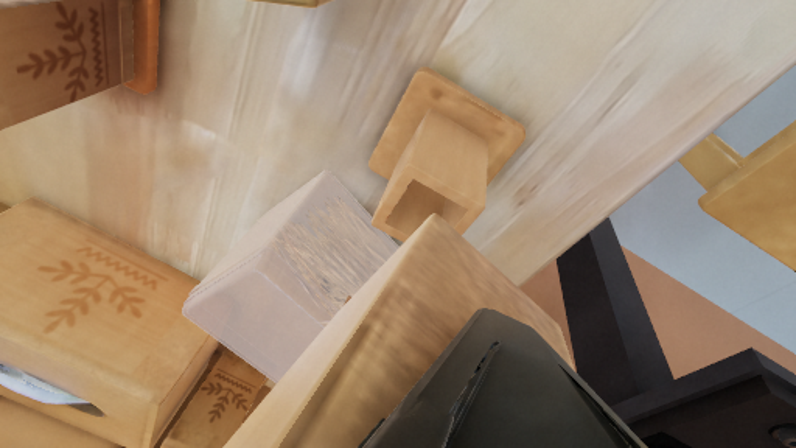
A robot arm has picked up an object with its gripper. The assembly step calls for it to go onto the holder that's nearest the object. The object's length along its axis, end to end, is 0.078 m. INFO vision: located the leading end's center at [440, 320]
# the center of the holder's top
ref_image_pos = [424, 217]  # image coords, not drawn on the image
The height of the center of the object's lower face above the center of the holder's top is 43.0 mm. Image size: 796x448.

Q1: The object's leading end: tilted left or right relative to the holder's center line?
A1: Right

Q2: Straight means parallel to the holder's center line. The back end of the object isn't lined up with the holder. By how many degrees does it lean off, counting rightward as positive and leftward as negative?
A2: -4.7°
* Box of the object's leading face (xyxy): [335, 209, 561, 416]

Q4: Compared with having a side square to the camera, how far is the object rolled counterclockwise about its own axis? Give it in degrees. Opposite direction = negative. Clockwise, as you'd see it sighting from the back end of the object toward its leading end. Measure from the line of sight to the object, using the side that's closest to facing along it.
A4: -29.1

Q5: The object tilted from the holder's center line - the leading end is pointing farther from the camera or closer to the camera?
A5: Farther

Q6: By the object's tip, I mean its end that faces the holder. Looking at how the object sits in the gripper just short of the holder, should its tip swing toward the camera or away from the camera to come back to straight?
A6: Its tip should swing 21.9° toward the camera.
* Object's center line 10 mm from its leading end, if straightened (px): [435, 352]
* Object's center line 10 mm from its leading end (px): [435, 340]

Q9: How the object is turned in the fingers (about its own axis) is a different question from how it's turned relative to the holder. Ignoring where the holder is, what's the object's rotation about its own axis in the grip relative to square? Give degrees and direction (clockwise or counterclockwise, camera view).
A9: 7.5° clockwise
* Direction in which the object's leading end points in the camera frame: [0.23, -0.24, 0.94]
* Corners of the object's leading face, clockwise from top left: [434, 209], [561, 326], [445, 416], [335, 314]
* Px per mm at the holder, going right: 2.8
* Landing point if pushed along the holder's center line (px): [454, 224]

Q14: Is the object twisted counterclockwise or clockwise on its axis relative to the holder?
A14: Clockwise

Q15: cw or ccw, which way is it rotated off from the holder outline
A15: cw
